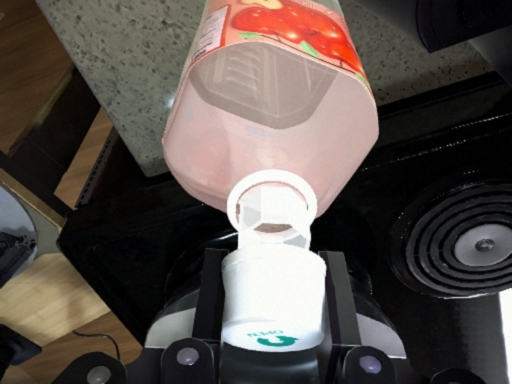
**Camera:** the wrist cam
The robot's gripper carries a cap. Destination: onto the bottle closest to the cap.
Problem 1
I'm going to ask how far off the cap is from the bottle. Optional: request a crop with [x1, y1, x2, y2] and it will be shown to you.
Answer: [130, 120, 330, 320]
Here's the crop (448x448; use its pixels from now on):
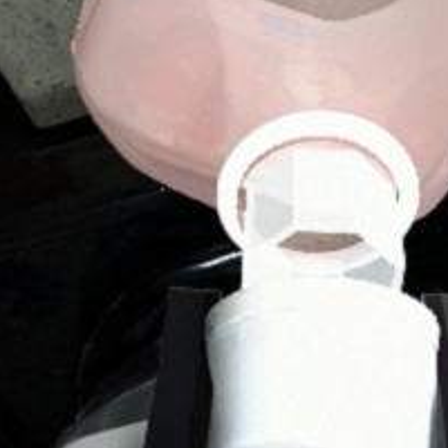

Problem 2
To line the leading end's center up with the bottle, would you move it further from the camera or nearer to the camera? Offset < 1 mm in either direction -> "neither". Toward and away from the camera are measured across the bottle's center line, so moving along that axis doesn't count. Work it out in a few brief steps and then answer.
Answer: Leading end at (321, 328), bottle at (321, 285)
Gap along the axis ≈ 13.9 mm
Pushed straight on, it lands at (320, 258)
Its miss has a component of 27.1 px nearer to the camera
Scale that way ≈ 5.02 px/mm
Offset = 27.1 / 5.02 = 5.4 mm
Final answer: Further

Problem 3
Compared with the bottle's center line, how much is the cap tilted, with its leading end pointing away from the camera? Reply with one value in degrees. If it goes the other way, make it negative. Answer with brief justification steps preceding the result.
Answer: If it were straight, the cap would be seen about 46° from end-on
It's seen about 65° from end-on
Its rear end leans 65 - 46 = 19° further from the camera, so its leading end points nearer to the camera
Final answer: -19

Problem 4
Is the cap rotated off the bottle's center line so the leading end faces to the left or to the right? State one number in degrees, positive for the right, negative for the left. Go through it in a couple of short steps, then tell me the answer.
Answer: Leading end at (321, 328)
10 mm back along its center line: (321, 400)
If it were straight, that would be at (323, 386)
The difference has a component of 2.4 px to the left
At about 7.83 px/mm, that's 2.4 / 7.83 = 0.3 mm
Its rear end leans asin(0.3 / 10) = 2° that way, so its leading end points to the right
Final answer: 2
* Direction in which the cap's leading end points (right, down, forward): [0.03, -0.83, 0.55]
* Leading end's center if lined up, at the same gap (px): (323, 356)
